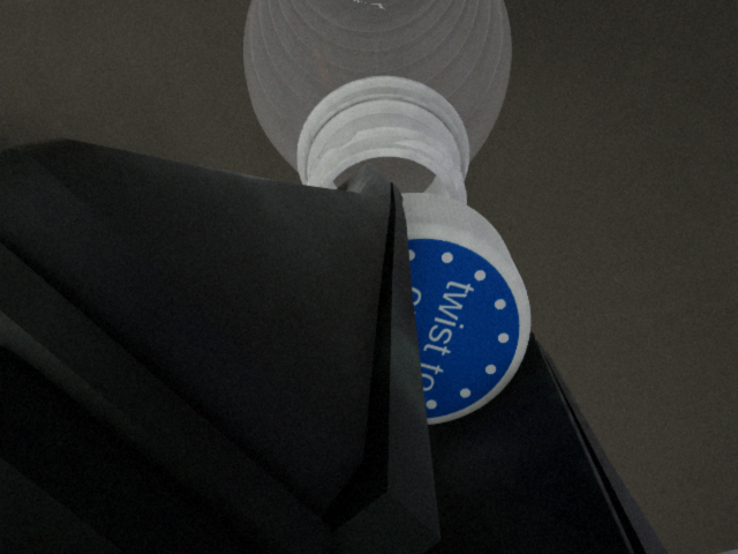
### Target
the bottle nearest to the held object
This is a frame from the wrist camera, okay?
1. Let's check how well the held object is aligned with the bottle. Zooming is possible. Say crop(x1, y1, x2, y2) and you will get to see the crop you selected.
crop(200, 60, 610, 470)
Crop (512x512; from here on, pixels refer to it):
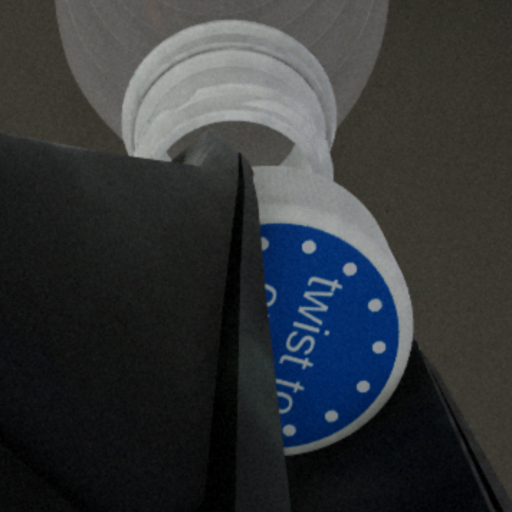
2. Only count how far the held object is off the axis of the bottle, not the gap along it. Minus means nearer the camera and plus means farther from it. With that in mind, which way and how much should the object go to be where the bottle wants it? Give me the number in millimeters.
-4.1 mm
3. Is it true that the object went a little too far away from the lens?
Yes
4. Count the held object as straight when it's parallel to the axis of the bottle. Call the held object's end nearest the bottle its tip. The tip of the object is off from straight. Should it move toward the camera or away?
toward
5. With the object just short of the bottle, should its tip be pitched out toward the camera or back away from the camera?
Out toward the camera
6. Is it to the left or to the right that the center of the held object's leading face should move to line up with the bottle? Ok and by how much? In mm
Left, 3.3 mm
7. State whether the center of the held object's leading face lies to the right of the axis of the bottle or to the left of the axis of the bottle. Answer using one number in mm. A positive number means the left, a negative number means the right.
-3.3
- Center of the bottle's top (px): (233, 196)
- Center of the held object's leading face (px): (267, 287)
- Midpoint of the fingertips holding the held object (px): (221, 333)
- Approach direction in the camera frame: [-0.02, -0.59, 0.81]
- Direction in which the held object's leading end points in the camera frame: [0.00, -0.35, 0.94]
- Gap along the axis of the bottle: 15.1 mm
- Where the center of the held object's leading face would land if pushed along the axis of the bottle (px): (259, 219)
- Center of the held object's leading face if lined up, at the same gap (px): (238, 262)
